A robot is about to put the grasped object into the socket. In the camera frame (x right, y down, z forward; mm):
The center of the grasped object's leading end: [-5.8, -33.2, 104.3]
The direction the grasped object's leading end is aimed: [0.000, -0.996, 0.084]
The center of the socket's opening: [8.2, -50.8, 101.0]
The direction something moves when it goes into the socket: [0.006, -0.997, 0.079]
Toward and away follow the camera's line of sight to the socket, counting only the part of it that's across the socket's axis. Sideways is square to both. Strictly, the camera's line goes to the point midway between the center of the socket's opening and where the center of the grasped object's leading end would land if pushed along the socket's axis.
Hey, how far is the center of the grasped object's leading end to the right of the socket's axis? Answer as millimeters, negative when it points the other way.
-13.9

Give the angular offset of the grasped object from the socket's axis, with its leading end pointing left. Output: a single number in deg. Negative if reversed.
0

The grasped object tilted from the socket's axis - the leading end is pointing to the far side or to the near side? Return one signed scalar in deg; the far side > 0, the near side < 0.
0

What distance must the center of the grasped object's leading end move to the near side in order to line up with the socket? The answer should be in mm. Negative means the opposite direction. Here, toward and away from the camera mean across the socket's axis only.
4.6
